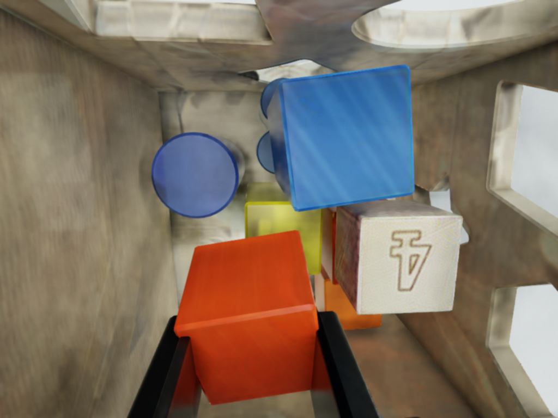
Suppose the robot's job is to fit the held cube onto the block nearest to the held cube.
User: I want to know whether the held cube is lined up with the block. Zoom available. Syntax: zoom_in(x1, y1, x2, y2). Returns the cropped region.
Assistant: zoom_in(170, 128, 460, 418)
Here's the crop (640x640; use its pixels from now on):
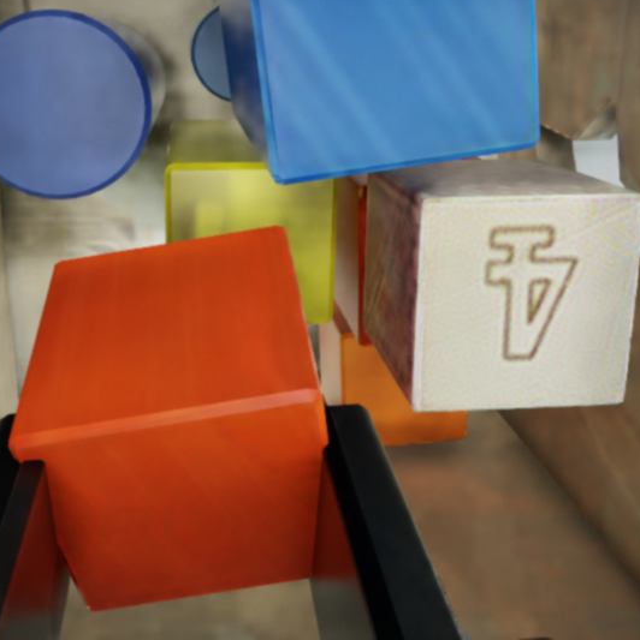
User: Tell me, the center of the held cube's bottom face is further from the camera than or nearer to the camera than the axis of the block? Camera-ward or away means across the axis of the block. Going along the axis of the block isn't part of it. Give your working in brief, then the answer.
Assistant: Leading end at (190, 326), block at (252, 248)
Gap along the axis ≈ 22.6 mm
Pushed straight on, it lands at (188, 269)
Its miss has a component of 10.4 px further from the camera
Scale that way ≈ 5.85 px/mm
Offset = 10.4 / 5.85 = 1.8 mm
Answer: further
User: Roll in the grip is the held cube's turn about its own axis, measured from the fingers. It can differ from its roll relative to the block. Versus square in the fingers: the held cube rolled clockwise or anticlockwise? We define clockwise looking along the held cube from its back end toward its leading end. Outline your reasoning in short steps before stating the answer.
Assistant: Across its leading end, its midline runs from (83, 344) to (297, 309)
Square in the fingers, that would run from (79, 330) to (298, 323)
So it's rolled about 10° anticlockwise
Answer: anticlockwise
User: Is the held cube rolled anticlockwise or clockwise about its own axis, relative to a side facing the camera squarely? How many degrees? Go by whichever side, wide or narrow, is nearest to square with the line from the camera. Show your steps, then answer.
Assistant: Across its leading end, its midline runs from (83, 344) to (297, 309)
Square to the camera, that would run from (79, 329) to (298, 324)
So it's rolled about 10° anticlockwise
Answer: anticlockwise, 10°
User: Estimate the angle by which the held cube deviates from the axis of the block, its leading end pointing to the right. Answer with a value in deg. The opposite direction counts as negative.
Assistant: 3
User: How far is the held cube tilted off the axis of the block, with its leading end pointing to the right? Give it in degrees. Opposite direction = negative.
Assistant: 3
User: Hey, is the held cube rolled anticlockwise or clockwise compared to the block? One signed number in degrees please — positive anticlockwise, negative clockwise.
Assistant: 11
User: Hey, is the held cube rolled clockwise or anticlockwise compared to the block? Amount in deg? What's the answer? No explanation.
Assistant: anticlockwise, 11°
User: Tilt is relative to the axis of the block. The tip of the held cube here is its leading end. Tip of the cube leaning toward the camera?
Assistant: Yes
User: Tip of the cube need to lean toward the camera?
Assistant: No
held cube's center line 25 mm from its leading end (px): (191, 496)
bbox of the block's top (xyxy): [163, 162, 340, 331]
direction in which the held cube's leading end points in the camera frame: [-0.07, -0.50, 0.86]
